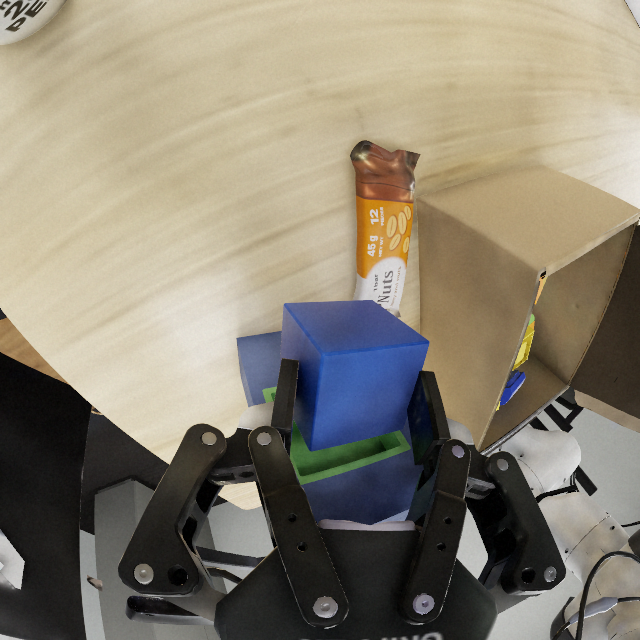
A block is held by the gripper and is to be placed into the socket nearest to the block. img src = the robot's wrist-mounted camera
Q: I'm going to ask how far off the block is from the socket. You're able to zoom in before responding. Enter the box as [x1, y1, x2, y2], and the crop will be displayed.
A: [180, 240, 450, 510]
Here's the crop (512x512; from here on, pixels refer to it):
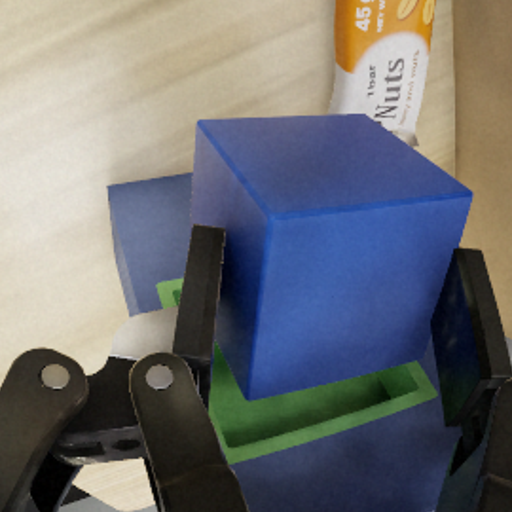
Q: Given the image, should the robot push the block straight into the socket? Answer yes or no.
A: No. Swing the block's rear end 12° to the near side, pivoting on its leading end. Then push it straight in.
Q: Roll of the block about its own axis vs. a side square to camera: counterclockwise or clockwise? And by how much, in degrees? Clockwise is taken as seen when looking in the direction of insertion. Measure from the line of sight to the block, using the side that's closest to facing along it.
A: Counterclockwise, 31°
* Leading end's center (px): [299, 320]
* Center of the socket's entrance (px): [290, 340]
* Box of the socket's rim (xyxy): [171, 255, 420, 449]
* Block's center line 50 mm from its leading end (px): [327, 156]
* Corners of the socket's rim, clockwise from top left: [171, 290], [337, 255], [420, 389], [228, 449]
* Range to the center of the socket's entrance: 17.9 cm
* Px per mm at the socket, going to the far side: 2.7
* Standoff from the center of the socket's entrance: 9.9 mm
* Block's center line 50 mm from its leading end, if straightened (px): [326, 180]
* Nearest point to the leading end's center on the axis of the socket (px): [294, 319]
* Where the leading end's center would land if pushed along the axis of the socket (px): [295, 341]
